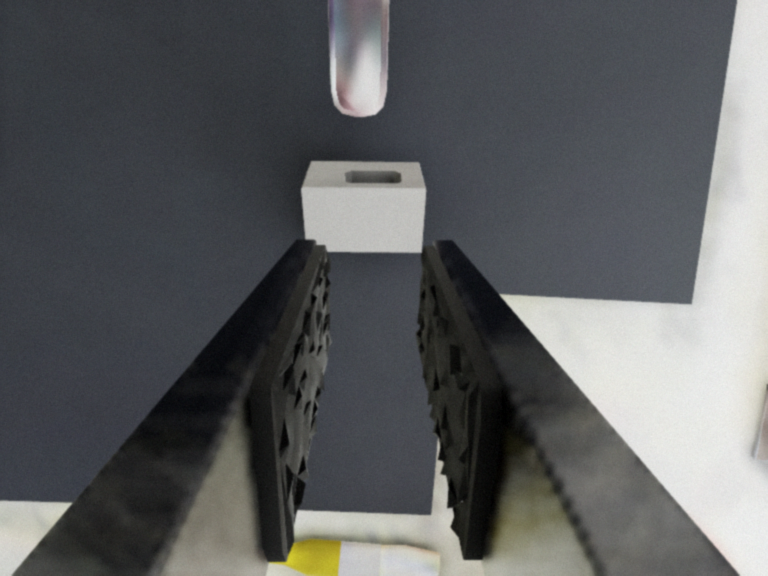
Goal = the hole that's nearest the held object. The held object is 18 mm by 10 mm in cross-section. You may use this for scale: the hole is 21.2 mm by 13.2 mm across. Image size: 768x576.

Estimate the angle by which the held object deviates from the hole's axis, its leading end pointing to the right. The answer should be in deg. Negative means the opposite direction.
-0.4
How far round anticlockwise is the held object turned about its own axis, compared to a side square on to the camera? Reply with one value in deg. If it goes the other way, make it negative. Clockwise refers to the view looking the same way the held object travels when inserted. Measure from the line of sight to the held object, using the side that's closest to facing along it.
-4.2
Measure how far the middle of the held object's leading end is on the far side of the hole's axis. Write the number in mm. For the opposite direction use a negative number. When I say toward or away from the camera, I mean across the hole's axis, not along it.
-3.2
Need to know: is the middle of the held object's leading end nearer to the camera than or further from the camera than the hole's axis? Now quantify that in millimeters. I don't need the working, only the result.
nearer, 3.2 mm
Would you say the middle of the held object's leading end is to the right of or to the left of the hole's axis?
left
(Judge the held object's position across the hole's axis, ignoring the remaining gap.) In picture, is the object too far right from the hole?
No
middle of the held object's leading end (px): x=359, y=115
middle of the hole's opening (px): x=372, y=176
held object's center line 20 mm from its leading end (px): x=359, y=48
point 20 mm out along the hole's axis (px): x=373, y=121
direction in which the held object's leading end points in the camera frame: [-0.03, 0.84, 0.54]
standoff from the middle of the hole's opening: 22.8 mm
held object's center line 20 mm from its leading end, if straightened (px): x=358, y=48
